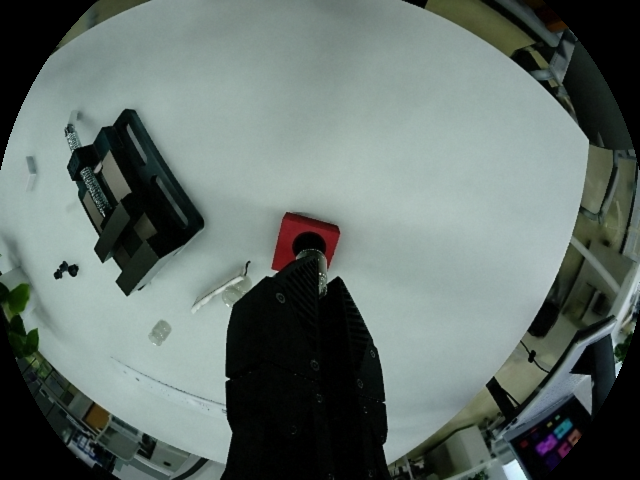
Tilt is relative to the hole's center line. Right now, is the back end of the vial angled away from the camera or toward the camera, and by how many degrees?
Away from the camera, 13 degrees
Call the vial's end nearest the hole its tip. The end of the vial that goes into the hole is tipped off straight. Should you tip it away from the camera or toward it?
away
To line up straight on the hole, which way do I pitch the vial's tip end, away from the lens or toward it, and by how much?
Away from the lens, 13°
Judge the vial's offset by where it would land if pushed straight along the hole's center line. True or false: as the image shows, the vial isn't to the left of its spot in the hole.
True
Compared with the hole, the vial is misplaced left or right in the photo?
Right
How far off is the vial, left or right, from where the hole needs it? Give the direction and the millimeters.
2.1 mm right
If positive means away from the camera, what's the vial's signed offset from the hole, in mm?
+3.3 mm
